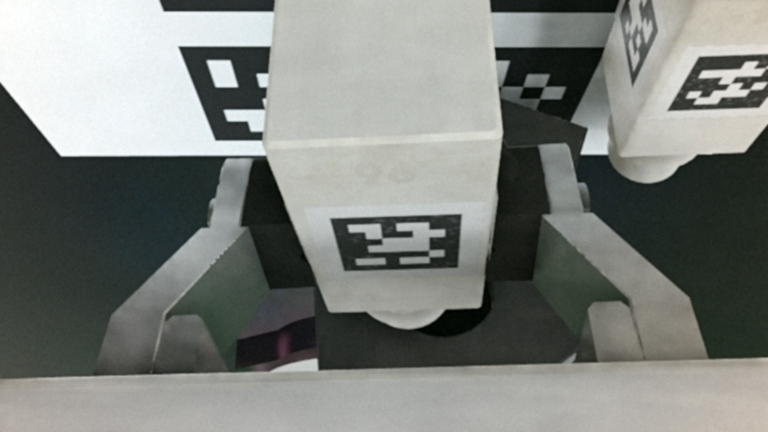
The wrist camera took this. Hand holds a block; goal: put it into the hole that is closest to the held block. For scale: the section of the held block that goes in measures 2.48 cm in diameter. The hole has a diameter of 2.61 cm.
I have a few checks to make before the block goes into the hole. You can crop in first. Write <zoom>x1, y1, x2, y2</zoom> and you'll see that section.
<zoom>220, 40, 600, 420</zoom>
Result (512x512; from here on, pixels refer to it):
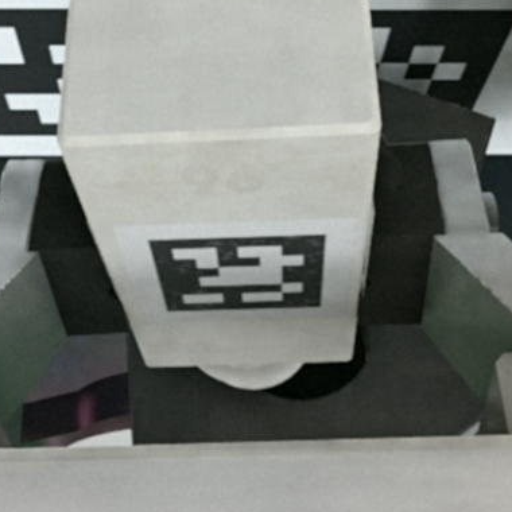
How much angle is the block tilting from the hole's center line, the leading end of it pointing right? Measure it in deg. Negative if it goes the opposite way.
0.5
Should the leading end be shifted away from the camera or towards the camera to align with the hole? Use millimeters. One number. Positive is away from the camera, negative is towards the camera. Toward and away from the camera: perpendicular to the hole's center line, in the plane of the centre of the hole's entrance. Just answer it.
2
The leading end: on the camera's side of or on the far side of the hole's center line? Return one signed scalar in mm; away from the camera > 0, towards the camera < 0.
-2
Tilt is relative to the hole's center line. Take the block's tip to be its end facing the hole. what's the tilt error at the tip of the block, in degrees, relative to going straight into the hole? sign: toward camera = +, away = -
+4.5°
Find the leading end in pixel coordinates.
(254, 335)
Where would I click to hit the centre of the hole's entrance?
(299, 328)
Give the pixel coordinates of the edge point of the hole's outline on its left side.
(226, 330)
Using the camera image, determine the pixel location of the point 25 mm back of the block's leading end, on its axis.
(246, 273)
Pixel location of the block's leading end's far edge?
(252, 284)
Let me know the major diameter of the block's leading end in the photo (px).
114
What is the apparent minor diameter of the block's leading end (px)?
105
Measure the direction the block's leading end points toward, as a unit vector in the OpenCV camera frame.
[0.07, 0.47, 0.88]
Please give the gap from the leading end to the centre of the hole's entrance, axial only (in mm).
3
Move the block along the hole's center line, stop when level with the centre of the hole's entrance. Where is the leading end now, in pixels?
(254, 341)
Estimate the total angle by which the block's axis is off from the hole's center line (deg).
4.5
